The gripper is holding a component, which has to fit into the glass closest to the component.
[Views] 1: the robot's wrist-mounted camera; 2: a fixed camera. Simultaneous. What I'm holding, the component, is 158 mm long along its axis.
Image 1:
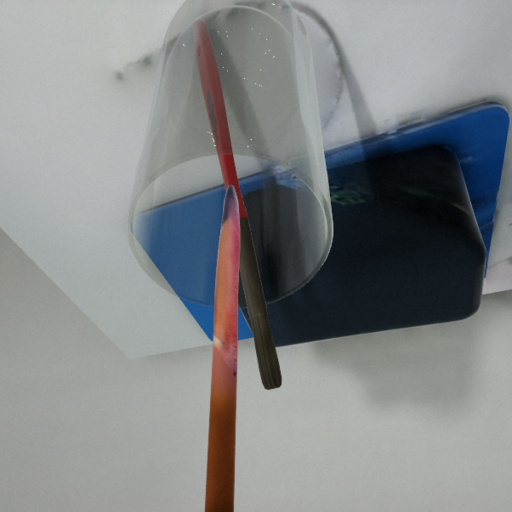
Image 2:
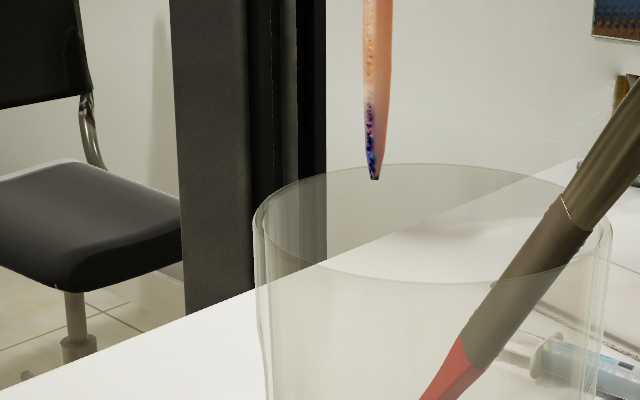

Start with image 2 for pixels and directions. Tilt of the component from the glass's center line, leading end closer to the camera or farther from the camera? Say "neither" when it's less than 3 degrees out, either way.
neither
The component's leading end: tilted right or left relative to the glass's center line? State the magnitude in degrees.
1 degree left
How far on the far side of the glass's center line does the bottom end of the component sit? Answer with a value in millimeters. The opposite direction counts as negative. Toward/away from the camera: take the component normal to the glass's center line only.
24
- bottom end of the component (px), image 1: x=231, y=186
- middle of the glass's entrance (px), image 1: x=229, y=245
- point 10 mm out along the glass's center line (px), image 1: x=228, y=263
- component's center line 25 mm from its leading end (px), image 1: x=229, y=239
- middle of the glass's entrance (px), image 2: x=430, y=214
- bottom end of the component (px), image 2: x=374, y=180
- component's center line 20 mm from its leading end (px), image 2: x=376, y=105
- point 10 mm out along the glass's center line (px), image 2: x=431, y=174
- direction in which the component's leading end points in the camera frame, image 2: [0.00, 0.94, 0.35]
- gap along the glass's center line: 0 mm
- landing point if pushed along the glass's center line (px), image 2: x=374, y=181
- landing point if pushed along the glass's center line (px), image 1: x=231, y=185
